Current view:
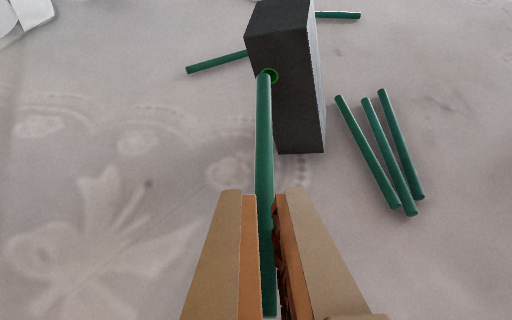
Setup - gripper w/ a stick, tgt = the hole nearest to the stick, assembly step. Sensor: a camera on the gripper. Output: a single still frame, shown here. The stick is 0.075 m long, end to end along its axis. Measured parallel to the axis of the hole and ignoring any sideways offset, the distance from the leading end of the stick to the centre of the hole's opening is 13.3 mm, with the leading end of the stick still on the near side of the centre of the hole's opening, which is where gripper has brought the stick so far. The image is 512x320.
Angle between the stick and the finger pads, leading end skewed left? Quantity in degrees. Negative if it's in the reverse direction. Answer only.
-3
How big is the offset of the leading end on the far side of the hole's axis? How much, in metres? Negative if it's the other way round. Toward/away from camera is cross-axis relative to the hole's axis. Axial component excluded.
-0.0083
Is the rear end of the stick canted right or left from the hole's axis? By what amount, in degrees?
Right, 10°
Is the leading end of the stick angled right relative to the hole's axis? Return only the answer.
No
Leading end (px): (263,78)
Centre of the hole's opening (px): (269,76)
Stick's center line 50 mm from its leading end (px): (264,205)
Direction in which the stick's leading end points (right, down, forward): [0.01, -0.79, 0.62]
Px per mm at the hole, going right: 2.5
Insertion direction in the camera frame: [0.18, -0.76, 0.63]
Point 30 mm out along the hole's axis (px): (255,129)
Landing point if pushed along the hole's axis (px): (269,56)
